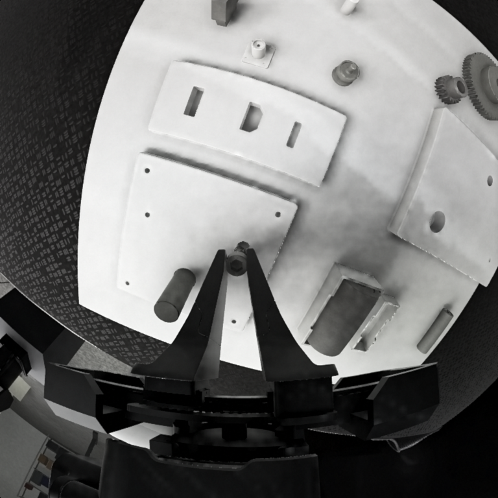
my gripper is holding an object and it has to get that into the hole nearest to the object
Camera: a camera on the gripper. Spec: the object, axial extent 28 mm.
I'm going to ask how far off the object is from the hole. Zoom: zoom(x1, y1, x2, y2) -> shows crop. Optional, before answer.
zoom(210, 210, 310, 310)
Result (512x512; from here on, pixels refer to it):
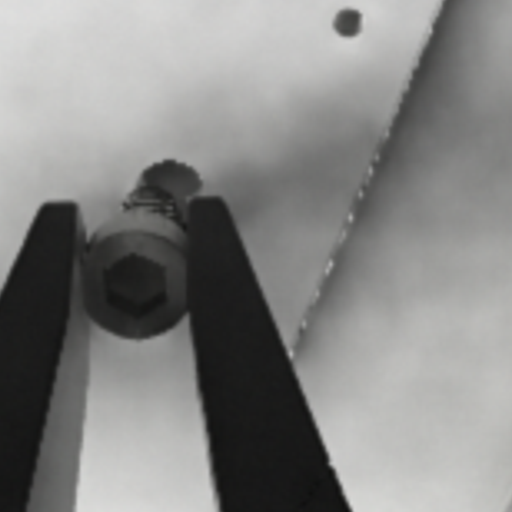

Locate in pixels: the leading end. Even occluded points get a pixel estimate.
x=149, y=215

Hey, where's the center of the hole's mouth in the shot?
x=169, y=194

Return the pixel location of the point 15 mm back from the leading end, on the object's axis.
x=142, y=249

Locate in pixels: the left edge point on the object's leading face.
x=118, y=209

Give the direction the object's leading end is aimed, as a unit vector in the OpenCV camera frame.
[0.02, -0.26, 0.97]

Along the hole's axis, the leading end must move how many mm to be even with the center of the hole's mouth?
0.6 mm

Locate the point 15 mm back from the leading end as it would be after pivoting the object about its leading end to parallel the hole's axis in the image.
x=140, y=263

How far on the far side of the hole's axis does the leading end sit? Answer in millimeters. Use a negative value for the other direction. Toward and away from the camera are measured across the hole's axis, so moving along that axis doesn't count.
3.2

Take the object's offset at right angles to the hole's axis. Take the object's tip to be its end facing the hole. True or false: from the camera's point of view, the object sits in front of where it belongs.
False

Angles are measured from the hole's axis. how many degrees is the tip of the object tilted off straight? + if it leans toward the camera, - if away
-7°

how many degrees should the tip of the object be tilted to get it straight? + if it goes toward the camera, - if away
+7°
